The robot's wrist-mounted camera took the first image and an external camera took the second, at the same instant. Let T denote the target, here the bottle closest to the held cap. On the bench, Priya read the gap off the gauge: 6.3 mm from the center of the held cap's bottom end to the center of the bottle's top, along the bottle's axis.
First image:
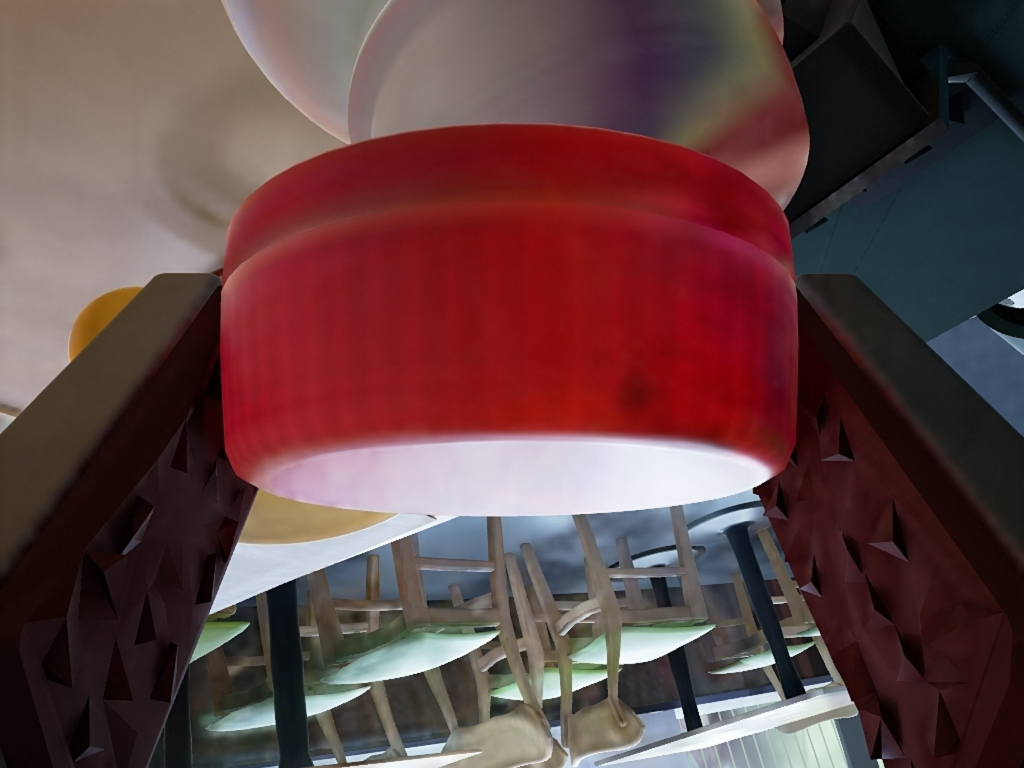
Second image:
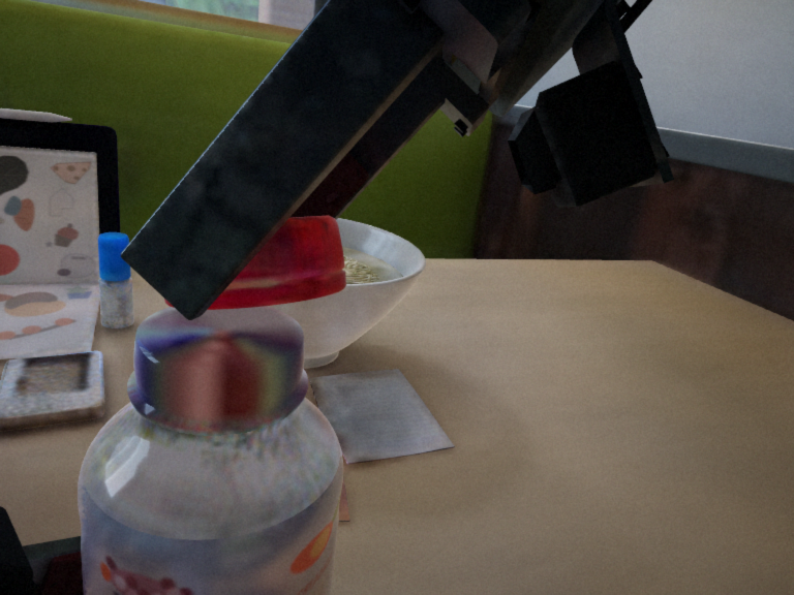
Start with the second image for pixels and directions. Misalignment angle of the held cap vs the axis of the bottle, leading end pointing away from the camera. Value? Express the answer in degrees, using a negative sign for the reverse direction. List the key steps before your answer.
Leading end at (259, 293)
10 mm back along its center line: (254, 251)
If it were straight, that would be at (261, 253)
The difference has a component of 3.4 px away from the camera
At about 1.34 px/mm, that's 3.4 / 1.34 = 2.5 mm
Its rear end leans asin(2.5 / 10) = 14° that way, so its leading end points toward the camera
Answer: -14
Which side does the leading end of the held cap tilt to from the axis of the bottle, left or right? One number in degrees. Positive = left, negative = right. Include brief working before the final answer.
Leading end at (259, 293)
10 mm back along its center line: (254, 251)
If it were straight, that would be at (261, 253)
The difference has a component of 6.1 px left
At about 4.47 px/mm, that's 6.1 / 4.47 = 1.4 mm
Its rear end leans asin(1.4 / 10) = 8° that way, so its leading end points right
Answer: -8
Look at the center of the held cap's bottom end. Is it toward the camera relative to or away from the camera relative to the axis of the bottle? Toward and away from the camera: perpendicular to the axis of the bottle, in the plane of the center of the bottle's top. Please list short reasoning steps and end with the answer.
The second image: leading end at (259, 293), bottle at (223, 330)
The first image: leading end at (508, 263), bottle at (602, 215)
Let g be the gap along the axis, d the offset away from the second image's camera, and s the offset to the right in the second image
s ≈ 7.6 mm
In the second image it looks 8.8 mm out along the axis: 0.9 g + 0.43 d - 0.01 s = 8.8
In the first image it looks -7.8 mm across the axis (right is positive): -1.0 d - 0.07 s = -7.8
Solving: g = 6.4 mm, d = 7.3 mm
Answer: away
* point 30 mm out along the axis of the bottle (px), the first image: (709, 552)
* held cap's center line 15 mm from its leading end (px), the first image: (510, 457)
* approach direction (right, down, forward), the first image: [-0.21, -0.87, 0.45]
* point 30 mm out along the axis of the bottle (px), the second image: (227, 198)
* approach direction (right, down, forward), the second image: [-0.14, 0.92, 0.36]
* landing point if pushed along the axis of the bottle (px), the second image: (257, 318)
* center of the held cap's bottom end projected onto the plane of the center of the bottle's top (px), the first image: (492, 198)
